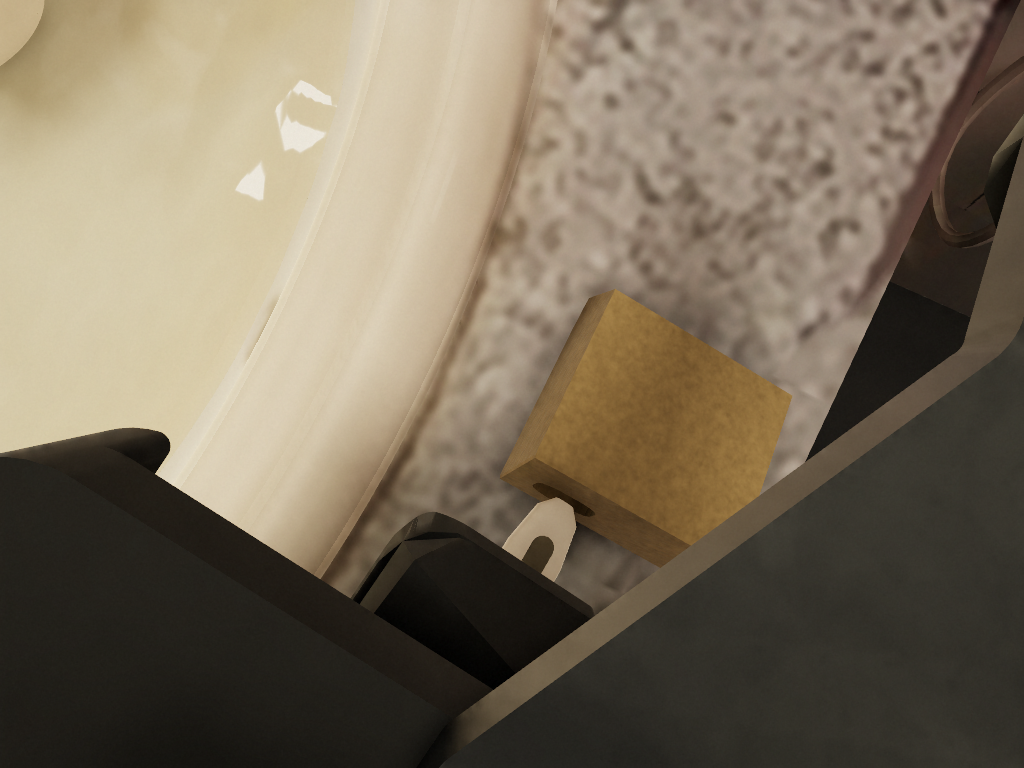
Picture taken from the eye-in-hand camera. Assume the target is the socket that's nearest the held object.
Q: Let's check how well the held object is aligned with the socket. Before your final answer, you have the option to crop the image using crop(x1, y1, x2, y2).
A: crop(490, 440, 630, 580)
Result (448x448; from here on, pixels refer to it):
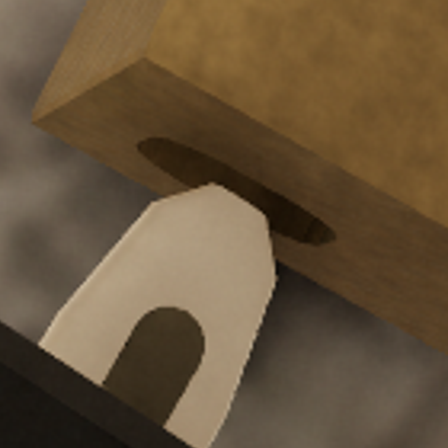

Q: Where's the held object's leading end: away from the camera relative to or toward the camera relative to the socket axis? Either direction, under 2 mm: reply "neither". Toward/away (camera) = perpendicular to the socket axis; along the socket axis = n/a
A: toward

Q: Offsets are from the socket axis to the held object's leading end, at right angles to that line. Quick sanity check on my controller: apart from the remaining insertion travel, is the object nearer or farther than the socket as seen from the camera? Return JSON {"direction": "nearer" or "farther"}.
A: {"direction": "nearer"}

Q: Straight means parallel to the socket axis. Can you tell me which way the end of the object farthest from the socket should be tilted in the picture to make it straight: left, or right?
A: Right

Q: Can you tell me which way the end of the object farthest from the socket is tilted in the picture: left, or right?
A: Left

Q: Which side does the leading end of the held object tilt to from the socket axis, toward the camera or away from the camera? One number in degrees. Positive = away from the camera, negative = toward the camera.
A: -6

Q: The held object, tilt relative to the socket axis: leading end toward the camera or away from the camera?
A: toward
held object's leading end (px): (237, 200)
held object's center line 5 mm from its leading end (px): (198, 268)
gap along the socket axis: 2 mm
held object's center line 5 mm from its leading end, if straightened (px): (206, 271)
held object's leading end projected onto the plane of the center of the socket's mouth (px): (253, 166)
